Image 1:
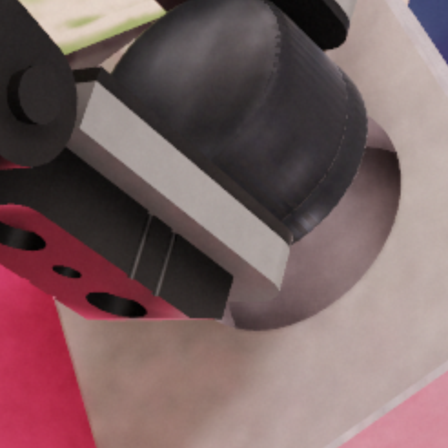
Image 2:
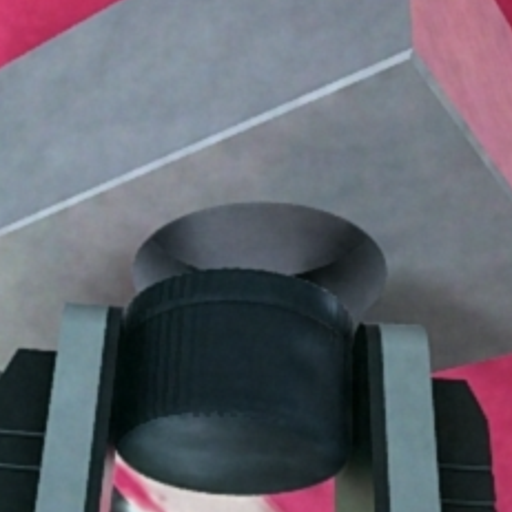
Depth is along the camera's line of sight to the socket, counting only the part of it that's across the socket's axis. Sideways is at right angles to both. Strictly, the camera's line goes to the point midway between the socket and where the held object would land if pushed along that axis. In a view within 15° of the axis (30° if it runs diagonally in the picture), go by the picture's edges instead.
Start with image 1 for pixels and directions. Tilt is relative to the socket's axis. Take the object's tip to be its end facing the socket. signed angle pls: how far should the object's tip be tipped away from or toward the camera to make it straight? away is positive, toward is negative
+3°
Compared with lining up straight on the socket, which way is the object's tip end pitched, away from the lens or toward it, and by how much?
Toward the lens, 3°
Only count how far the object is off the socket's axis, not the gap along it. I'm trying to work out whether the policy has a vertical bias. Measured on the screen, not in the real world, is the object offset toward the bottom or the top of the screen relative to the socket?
Top
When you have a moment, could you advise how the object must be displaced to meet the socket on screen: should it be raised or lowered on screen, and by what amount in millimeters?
Lowered, 3.2 mm
